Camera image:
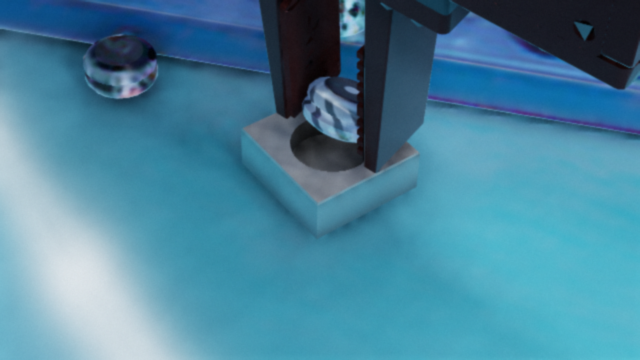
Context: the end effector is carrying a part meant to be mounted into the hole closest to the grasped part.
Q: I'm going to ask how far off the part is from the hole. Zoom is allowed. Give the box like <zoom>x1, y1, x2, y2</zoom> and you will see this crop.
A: <zoom>230, 40, 430, 240</zoom>
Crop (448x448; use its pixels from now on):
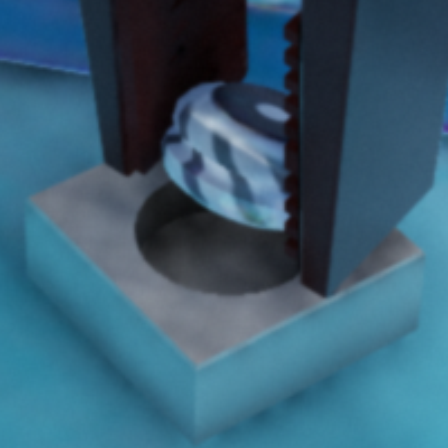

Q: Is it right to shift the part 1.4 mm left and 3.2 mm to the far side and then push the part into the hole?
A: No. Swing the part's back end 18 deg left and 18 deg to the near side, pivoting on its leading end. Then make that move, and push it straight in.
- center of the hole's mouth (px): [227, 230]
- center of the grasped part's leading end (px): [240, 198]
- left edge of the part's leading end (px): [162, 172]
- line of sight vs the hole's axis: 47 deg
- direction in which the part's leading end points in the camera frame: [-0.33, 0.84, 0.43]
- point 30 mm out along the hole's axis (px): [234, 41]
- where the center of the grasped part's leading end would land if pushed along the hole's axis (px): [238, 248]
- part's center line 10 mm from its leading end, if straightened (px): [242, 135]
